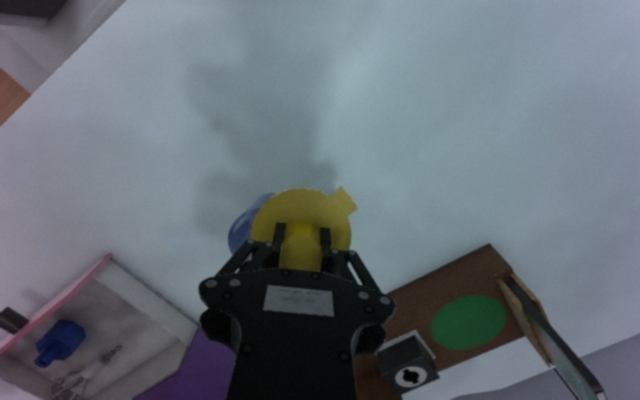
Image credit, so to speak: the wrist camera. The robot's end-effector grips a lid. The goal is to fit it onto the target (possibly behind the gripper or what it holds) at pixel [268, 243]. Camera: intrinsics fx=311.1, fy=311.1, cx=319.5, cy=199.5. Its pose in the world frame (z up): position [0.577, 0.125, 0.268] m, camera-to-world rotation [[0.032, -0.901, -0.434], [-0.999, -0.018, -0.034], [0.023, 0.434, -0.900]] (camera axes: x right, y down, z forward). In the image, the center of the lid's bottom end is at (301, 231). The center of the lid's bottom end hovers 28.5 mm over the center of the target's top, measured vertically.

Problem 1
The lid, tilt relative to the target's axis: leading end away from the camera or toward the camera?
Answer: away

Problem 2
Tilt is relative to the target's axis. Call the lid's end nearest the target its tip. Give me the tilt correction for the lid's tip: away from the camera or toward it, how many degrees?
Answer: Toward the camera, 10°

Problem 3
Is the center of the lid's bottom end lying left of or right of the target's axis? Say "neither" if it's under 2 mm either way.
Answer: right

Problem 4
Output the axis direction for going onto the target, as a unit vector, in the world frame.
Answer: [0.00, 0.00, -1.00]

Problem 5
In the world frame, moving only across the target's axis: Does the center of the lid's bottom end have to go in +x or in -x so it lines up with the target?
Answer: -x

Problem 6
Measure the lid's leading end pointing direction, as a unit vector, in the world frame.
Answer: [-0.18, 0.01, -0.98]

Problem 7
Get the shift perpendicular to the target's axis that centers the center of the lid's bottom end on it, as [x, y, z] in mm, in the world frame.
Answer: [-29.6, 28.7, 0.0]

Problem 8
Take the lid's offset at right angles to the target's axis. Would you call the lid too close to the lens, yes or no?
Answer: Yes

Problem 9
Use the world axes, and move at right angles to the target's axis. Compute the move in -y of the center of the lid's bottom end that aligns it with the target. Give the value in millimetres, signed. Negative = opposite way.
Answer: -28.7

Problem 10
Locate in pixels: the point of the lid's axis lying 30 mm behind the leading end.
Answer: (300, 248)

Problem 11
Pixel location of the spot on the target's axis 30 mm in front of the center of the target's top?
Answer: (263, 265)

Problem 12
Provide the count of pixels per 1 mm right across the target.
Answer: 1.2

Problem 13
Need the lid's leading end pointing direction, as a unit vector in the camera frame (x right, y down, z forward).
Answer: [-0.04, -0.27, 0.96]

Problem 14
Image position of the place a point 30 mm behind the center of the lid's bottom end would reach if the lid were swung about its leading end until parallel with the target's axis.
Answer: (300, 256)

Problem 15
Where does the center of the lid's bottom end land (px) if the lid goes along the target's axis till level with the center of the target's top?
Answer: (302, 212)

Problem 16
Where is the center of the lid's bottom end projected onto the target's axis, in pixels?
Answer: (263, 264)
